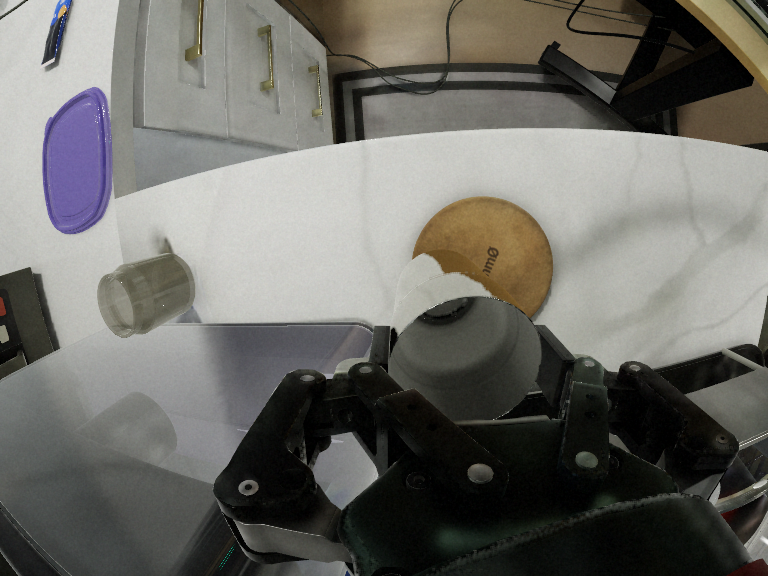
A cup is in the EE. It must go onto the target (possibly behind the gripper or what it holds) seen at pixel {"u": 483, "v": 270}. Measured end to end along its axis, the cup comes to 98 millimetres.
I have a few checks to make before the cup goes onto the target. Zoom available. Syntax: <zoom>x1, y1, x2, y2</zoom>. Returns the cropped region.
<zoom>280, 90, 670, 480</zoom>
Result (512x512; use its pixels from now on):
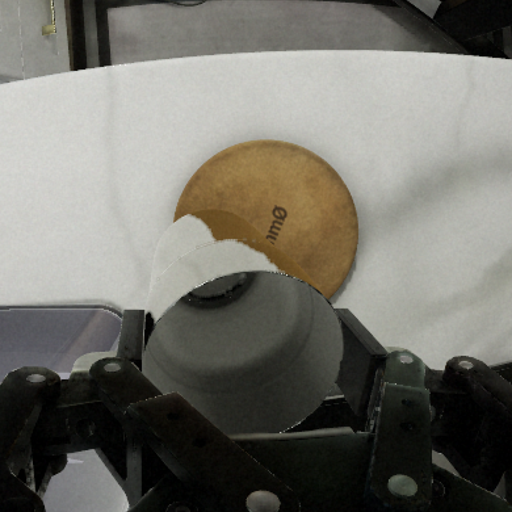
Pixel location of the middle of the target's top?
(267, 236)
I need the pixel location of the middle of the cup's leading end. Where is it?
(208, 258)
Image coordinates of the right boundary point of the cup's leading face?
(253, 258)
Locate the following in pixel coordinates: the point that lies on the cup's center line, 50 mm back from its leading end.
(223, 302)
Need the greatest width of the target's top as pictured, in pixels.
186 px
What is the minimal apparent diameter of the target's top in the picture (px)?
183 px
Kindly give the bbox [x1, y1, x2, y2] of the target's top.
[172, 140, 358, 325]
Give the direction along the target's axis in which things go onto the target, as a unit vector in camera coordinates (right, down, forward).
[0.20, -0.26, 0.95]
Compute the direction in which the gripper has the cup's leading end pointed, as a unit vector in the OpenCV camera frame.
[0.01, -0.36, 0.93]
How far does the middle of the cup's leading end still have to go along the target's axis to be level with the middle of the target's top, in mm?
Can't tell exactly from nearly end-on: about 0 to 15 mm. A look from the side would settle it.
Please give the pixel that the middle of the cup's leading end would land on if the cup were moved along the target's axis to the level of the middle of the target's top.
(209, 253)
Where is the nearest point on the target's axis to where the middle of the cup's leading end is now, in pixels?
(268, 240)
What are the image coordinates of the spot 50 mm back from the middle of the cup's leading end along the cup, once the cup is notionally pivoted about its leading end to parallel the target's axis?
(201, 290)
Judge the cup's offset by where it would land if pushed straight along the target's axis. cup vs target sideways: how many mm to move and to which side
30.1 mm, right
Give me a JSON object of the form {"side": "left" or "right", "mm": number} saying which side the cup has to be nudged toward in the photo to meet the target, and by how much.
{"side": "right", "mm": 30.1}
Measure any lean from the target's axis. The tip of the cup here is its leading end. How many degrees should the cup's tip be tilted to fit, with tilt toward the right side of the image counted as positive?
10°
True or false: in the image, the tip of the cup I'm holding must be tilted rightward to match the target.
True
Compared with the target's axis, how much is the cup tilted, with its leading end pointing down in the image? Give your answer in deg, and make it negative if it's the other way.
-6
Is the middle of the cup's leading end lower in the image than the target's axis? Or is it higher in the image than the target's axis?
Lower
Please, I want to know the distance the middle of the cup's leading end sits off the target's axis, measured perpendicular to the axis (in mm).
31.9 mm
